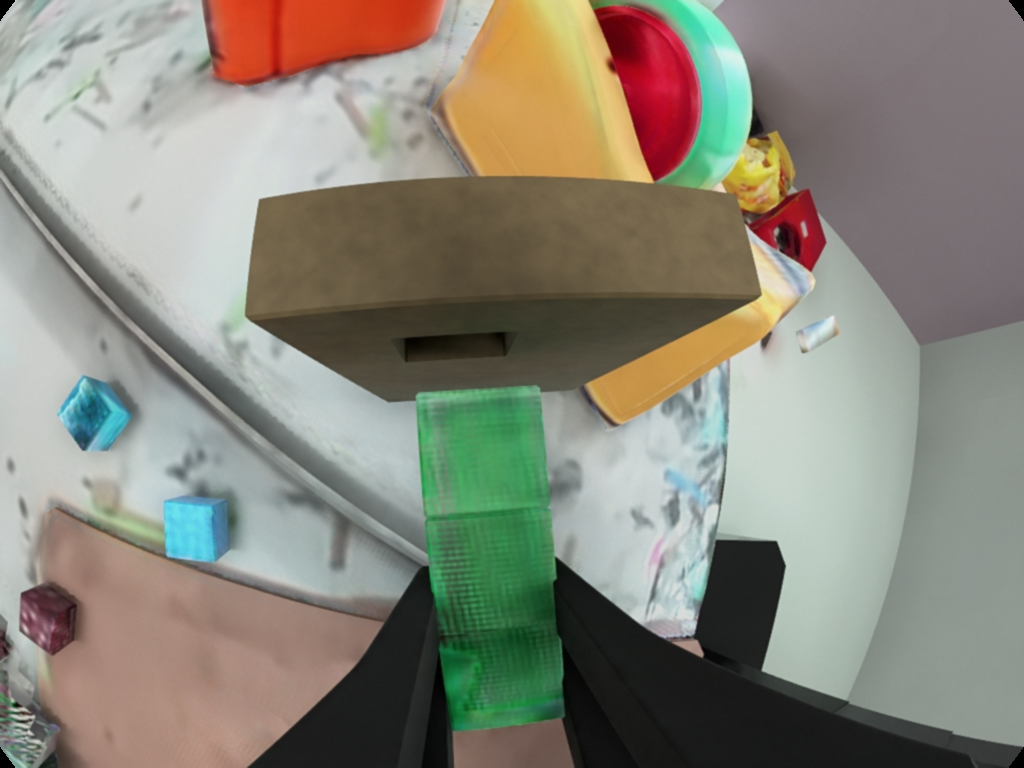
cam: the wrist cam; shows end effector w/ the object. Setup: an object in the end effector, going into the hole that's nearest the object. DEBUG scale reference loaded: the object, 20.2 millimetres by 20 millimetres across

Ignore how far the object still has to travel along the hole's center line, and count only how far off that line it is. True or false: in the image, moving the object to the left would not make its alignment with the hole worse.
True
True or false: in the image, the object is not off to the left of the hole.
True
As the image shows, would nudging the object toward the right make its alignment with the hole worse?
Yes
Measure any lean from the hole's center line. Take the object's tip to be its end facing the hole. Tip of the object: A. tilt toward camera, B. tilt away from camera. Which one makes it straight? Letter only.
A
